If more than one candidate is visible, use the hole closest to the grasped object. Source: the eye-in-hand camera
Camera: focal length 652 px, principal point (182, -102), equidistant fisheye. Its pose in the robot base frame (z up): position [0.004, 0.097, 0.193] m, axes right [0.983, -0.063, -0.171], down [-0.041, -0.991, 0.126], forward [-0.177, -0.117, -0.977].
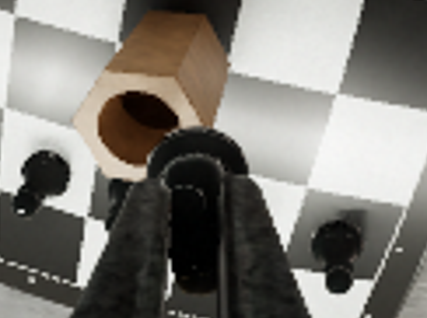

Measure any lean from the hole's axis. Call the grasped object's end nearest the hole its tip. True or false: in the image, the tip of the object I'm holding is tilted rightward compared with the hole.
False
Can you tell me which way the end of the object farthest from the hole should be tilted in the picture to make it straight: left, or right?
Left
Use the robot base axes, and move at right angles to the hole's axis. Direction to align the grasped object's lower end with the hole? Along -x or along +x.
-x
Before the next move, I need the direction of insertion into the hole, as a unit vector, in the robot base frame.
[0.00, 0.00, -1.00]
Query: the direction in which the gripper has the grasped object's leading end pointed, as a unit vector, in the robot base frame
[-0.13, 0.02, -0.99]
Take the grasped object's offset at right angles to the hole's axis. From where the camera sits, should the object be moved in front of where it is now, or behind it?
behind
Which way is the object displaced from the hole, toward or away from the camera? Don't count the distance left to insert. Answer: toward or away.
toward
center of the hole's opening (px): (138, 130)
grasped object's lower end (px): (197, 165)
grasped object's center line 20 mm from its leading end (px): (195, 229)
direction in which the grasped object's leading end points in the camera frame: [0.04, -0.14, 0.99]
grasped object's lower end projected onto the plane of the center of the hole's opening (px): (212, 115)
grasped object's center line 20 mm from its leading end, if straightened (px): (178, 227)
